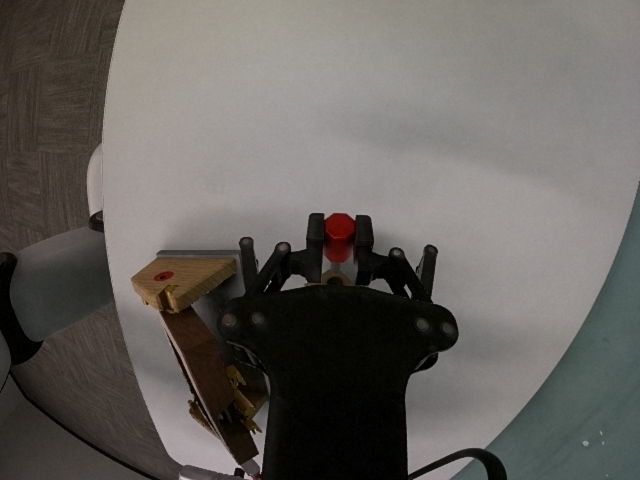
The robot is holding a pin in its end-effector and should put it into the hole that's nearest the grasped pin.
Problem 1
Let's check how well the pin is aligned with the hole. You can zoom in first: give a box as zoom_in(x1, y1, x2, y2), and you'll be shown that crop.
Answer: zoom_in(280, 210, 380, 310)
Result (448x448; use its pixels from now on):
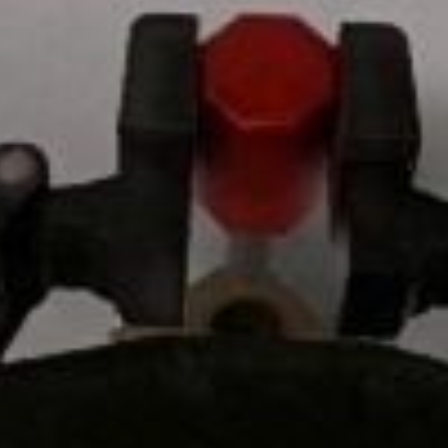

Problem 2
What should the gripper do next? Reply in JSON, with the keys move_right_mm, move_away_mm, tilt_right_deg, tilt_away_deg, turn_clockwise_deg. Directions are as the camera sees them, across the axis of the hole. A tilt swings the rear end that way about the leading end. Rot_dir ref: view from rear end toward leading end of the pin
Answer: {"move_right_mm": -0.7, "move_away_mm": 4.9, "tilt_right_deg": -4, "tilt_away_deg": 15, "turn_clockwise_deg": 0}

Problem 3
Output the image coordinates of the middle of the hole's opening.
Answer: (246, 328)

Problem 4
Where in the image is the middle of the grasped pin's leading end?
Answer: (247, 267)

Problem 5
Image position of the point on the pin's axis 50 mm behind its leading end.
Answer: (267, 90)

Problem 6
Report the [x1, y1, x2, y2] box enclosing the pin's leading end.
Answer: [224, 246, 270, 288]

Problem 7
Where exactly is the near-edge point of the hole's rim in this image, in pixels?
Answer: (247, 359)

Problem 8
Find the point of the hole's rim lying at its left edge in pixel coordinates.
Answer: (209, 330)

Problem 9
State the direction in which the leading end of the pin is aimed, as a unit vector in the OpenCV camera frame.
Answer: [0.00, 0.49, 0.87]

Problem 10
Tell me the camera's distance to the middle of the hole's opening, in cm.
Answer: 20.9 cm

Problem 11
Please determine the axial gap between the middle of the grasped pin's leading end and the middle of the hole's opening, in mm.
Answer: 22.5 mm

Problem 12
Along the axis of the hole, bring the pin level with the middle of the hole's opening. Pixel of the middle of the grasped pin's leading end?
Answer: (251, 353)
